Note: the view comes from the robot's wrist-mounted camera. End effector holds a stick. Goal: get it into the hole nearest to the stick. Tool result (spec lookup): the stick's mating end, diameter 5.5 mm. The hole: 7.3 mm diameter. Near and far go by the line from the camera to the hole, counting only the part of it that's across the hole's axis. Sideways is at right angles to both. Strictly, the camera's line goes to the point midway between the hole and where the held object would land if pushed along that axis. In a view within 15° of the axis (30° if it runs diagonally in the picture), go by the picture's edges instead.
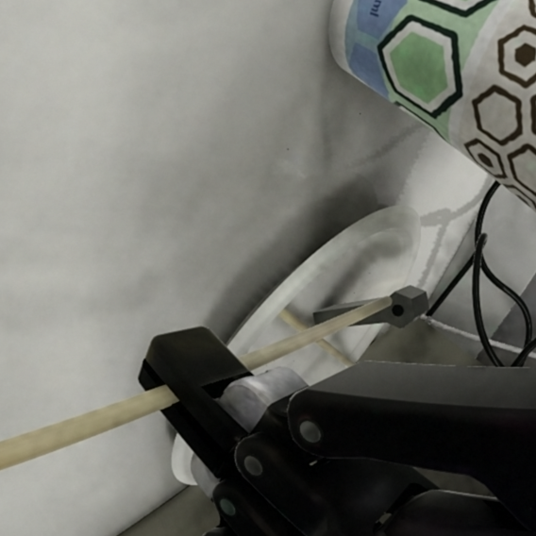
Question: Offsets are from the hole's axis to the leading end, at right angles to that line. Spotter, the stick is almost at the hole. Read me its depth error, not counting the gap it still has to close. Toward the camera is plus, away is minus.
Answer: +9.4 mm

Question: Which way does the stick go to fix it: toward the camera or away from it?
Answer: Away from the camera, 9.4 mm.

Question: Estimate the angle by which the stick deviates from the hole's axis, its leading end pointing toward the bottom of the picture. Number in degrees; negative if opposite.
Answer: 0

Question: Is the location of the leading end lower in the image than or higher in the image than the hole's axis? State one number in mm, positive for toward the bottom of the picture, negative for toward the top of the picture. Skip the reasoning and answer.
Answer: -7.3

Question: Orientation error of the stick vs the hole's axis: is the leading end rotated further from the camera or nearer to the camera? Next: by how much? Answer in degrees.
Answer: 0°

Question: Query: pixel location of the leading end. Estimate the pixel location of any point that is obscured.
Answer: (387, 300)

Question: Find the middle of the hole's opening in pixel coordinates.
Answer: (397, 310)

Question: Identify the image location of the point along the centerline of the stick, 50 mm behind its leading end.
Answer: (342, 321)

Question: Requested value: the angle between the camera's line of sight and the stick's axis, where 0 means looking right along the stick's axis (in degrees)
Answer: 25°

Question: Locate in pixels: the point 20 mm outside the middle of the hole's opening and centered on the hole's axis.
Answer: (384, 317)

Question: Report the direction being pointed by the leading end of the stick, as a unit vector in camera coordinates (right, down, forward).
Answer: [0.46, -0.05, 0.89]

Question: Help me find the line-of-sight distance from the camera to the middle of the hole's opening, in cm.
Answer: 26.7 cm

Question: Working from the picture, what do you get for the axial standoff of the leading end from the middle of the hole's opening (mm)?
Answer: 28.1 mm

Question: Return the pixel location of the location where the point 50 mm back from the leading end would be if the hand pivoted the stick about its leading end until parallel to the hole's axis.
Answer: (342, 320)

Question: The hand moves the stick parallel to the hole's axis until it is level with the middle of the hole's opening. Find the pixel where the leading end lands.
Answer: (405, 292)
